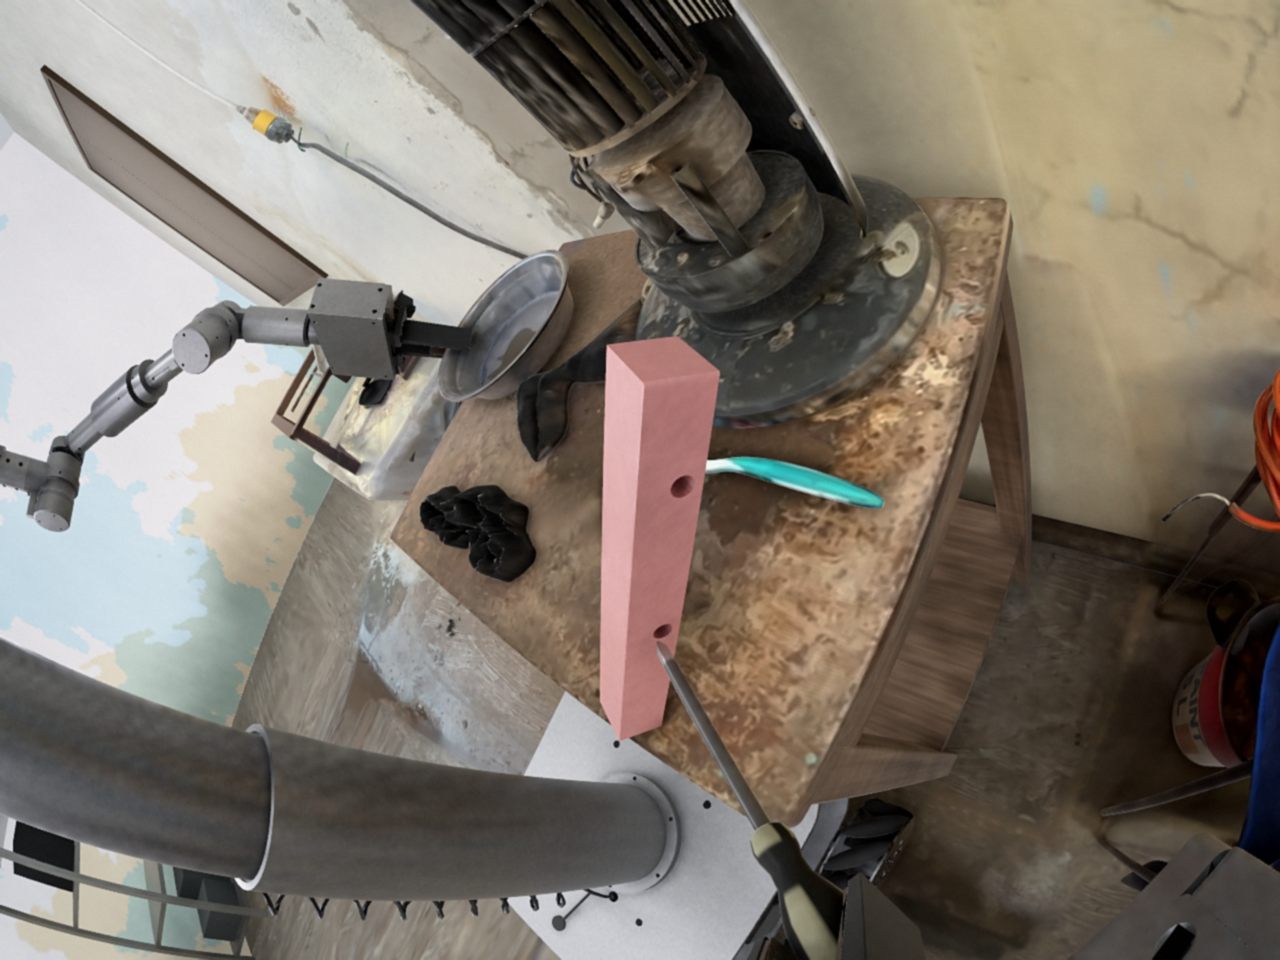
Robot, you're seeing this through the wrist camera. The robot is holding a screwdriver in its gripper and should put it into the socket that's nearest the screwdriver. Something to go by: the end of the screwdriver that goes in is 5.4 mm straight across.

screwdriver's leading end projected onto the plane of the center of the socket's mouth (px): [650, 630]
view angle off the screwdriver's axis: 46.6 degrees
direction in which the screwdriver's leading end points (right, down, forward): [-0.32, -0.42, 0.85]
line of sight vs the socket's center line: 58.6 degrees
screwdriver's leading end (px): [657, 641]
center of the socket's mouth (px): [662, 631]
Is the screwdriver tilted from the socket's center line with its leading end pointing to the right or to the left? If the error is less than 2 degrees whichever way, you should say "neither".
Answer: neither
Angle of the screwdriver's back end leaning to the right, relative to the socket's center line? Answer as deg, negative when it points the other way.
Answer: -0.9
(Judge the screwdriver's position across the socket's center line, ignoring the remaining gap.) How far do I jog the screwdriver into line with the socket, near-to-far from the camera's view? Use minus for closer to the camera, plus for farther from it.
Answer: +5.4 mm
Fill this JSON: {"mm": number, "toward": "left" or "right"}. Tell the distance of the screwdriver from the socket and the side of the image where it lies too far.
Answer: {"mm": 4.1, "toward": "left"}
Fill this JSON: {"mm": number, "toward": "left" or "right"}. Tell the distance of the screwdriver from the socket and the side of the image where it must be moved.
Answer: {"mm": 4.1, "toward": "right"}
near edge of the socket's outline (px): [660, 626]
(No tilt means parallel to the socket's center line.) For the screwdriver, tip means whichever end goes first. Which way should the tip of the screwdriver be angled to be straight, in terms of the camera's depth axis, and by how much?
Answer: Toward the camera, 12.7°
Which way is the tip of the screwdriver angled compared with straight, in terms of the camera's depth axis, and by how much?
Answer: Away from the camera, 12.7°
